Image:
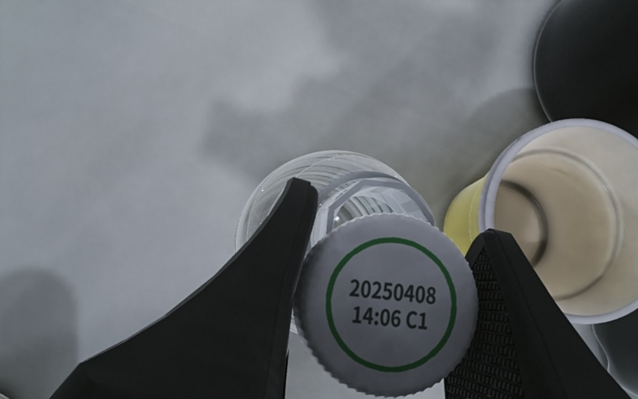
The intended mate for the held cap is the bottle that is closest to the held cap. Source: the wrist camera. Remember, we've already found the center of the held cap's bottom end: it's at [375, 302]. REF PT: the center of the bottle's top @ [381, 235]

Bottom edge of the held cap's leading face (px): [376, 388]
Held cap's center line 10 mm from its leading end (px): [386, 303]
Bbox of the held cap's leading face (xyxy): [292, 219, 457, 387]
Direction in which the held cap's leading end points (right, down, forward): [-0.11, 0.12, 0.99]

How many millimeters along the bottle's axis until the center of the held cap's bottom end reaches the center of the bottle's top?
Can't tell exactly when looking along the axis: about 14 to 30 mm. A side view would settle it.
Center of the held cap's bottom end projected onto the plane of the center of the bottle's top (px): [355, 297]

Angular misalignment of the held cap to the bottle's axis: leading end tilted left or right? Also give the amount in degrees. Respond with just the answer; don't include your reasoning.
1 deg right

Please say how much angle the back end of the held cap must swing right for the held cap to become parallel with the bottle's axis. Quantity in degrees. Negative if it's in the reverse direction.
1

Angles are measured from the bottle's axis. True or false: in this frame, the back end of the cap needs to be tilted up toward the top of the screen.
False

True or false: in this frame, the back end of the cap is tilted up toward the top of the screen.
True

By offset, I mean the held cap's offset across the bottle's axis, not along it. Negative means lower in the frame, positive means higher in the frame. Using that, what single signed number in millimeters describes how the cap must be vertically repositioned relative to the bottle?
+13.3 mm
